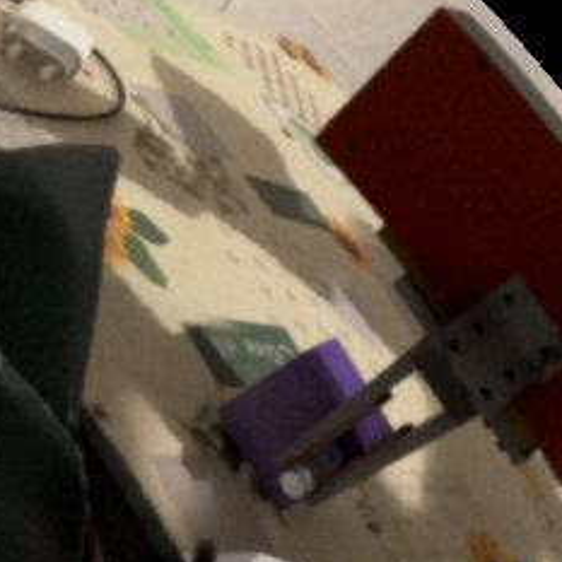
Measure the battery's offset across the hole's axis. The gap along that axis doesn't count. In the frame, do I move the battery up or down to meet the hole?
up
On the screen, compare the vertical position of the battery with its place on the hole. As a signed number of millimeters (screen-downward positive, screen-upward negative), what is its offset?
+4.4 mm
